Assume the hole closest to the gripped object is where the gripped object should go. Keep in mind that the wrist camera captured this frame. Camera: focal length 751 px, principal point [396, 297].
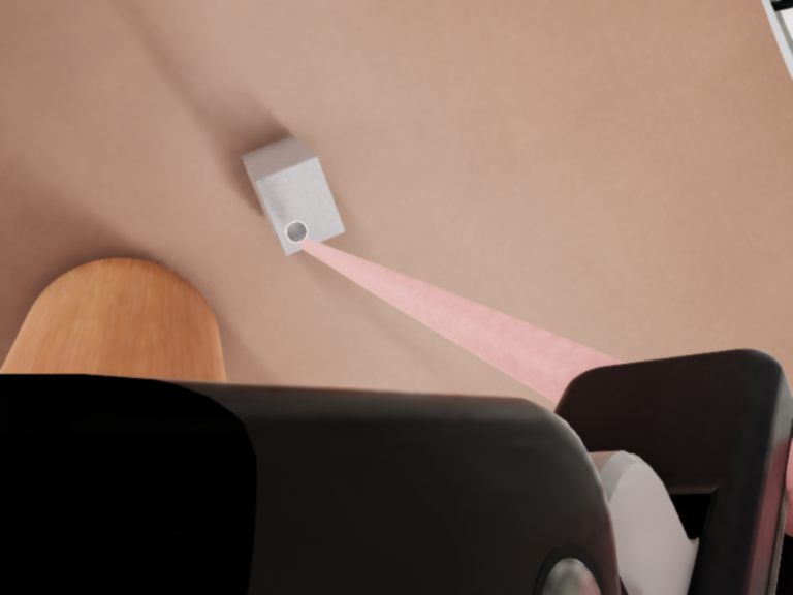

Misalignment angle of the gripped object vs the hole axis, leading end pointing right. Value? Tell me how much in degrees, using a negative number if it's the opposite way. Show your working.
Leading end at [304, 243]
50 mm back along its center line: [340, 261]
If it were straight, that would be at [332, 288]
The difference has a component of 9.4 px right
At about 3.46 px/mm, that's 9.4 / 3.46 = 2.7 mm
Its tail end leans asin(2.7 / 50) = 3° that way, so its leading end points left
=> -3

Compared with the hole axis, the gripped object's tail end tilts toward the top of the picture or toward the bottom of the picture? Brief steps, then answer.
Leading end at [304, 243]
50 mm back along its center line: [340, 261]
If it were straight, that would be at [332, 288]
The difference has a component of 25.1 px toward the top of the picture
At about 3.35 px/mm, that's 25.1 / 3.35 = 7.5 mm
Its tail end leans asin(7.5 / 50) = 9° that way, so its leading end points toward the bottom of the picture
=> up
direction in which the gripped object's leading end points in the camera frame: [-0.32, -0.17, 0.93]
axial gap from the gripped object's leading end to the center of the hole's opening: 17.2 mm
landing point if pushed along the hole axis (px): [296, 231]
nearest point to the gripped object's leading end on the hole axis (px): [304, 243]
